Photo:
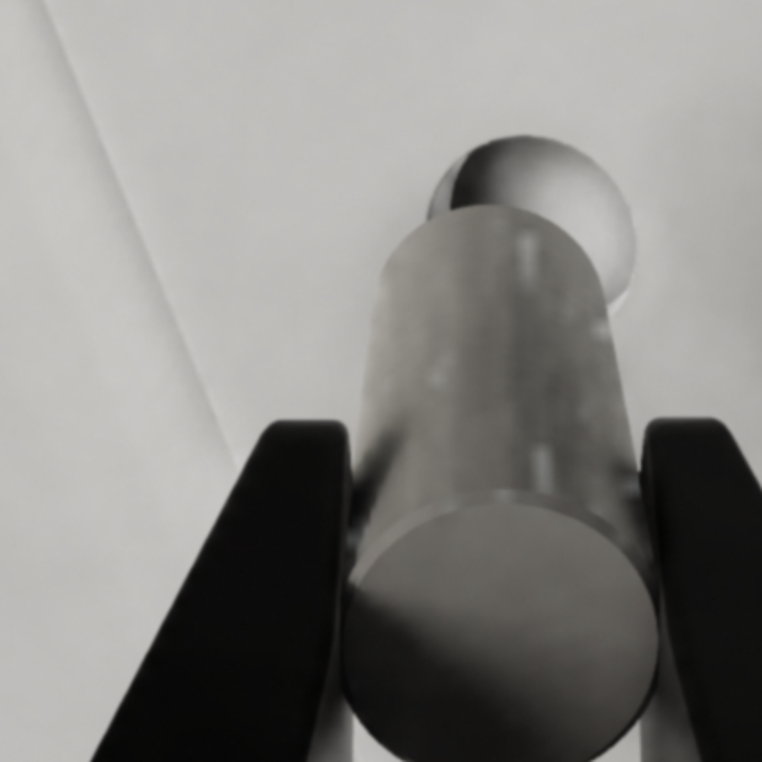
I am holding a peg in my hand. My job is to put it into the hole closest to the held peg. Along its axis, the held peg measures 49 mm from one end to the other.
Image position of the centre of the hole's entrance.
(530, 242)
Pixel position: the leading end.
(489, 314)
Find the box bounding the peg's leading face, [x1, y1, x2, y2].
[372, 202, 605, 422]
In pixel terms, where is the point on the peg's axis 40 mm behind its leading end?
(498, 564)
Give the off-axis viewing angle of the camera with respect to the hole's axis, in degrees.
20.6°
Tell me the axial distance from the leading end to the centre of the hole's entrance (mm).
24 mm
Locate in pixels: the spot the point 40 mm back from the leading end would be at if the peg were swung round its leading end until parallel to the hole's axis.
(297, 542)
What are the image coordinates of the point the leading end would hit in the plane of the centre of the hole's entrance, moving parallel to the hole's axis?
(565, 225)
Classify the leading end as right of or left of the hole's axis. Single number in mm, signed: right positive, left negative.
3
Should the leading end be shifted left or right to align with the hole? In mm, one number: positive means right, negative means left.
-3
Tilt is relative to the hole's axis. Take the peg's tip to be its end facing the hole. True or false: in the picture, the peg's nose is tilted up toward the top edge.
True
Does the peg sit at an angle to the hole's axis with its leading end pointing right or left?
Left
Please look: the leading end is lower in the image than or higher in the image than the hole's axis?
Higher
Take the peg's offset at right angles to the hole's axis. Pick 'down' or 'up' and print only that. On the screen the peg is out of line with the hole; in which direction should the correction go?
down
